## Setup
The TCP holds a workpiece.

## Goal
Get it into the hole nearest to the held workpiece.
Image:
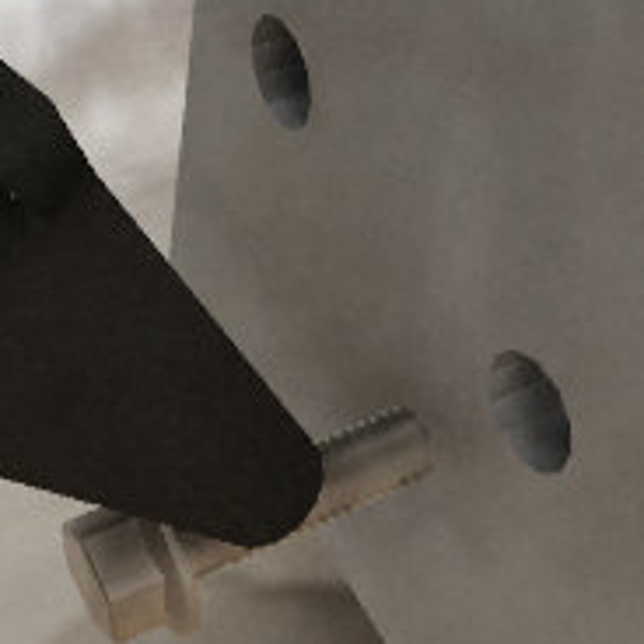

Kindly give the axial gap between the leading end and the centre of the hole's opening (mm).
3.6 mm
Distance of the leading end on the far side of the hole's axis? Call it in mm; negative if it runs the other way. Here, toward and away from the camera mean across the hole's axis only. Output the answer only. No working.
10.0
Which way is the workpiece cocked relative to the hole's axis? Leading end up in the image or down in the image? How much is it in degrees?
0°
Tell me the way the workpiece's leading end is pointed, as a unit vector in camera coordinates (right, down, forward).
[0.85, -0.36, 0.40]
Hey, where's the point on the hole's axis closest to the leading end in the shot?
[485, 431]
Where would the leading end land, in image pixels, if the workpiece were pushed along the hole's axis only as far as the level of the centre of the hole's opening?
[457, 422]
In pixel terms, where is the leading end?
[417, 439]
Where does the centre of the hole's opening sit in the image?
[528, 412]
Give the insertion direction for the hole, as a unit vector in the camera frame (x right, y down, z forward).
[0.84, -0.35, 0.41]
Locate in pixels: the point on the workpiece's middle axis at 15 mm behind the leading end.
[238, 517]
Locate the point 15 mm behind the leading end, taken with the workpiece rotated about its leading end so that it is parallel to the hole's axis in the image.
[239, 516]
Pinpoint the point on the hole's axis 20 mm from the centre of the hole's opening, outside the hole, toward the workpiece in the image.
[274, 524]
